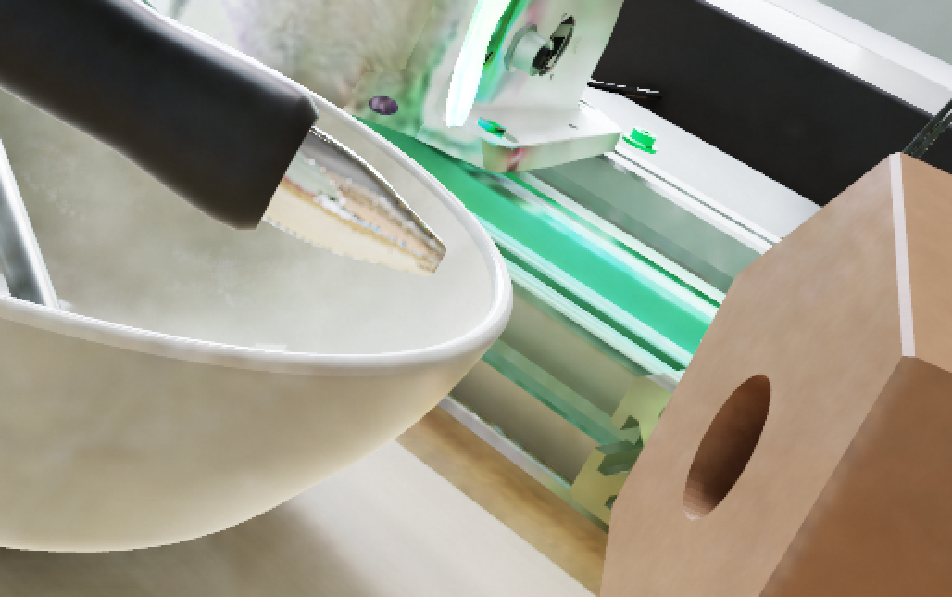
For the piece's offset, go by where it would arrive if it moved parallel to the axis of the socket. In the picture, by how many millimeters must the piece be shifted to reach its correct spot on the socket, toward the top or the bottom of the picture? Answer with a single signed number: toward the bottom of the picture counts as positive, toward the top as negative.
+4.5 mm

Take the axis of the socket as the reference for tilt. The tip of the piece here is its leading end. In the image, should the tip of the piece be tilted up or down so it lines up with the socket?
up

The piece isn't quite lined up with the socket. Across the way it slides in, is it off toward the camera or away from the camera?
toward

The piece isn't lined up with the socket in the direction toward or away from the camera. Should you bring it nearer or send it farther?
Farther

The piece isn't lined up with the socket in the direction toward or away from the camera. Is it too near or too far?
Too near
